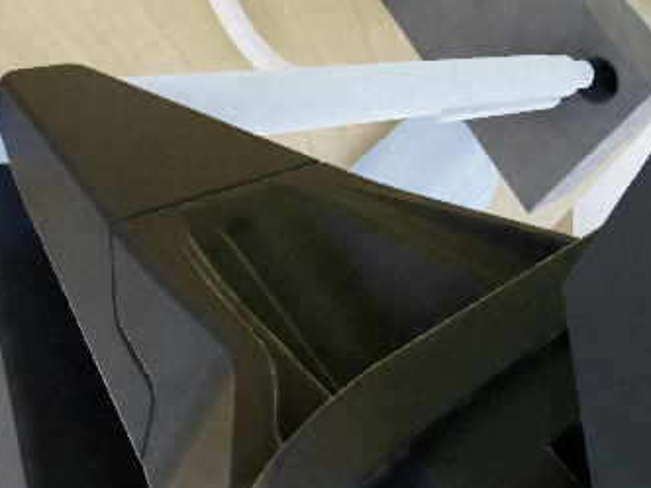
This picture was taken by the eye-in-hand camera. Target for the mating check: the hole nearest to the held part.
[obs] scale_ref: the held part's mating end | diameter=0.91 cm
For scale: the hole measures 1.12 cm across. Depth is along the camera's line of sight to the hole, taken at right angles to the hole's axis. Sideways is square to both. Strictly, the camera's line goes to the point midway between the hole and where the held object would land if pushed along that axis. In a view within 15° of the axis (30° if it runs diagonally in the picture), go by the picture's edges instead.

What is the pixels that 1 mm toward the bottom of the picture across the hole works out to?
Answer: 4.4
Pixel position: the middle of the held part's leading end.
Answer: (582, 74)
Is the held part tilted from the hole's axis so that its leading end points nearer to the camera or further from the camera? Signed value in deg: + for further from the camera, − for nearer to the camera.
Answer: -4
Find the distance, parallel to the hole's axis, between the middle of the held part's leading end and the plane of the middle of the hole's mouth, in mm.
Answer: 1.5 mm
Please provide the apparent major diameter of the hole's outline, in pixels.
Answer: 49
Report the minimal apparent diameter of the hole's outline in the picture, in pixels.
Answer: 41
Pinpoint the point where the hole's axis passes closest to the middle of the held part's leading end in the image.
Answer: (593, 81)
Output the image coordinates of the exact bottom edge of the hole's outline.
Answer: (603, 104)
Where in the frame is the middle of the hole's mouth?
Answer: (596, 80)
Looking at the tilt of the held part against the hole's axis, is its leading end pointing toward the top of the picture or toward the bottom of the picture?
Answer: down
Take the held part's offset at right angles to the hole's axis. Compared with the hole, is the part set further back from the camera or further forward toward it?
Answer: Further back
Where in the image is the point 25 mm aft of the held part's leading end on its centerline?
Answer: (519, 79)
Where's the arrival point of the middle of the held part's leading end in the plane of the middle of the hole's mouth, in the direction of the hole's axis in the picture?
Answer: (585, 73)
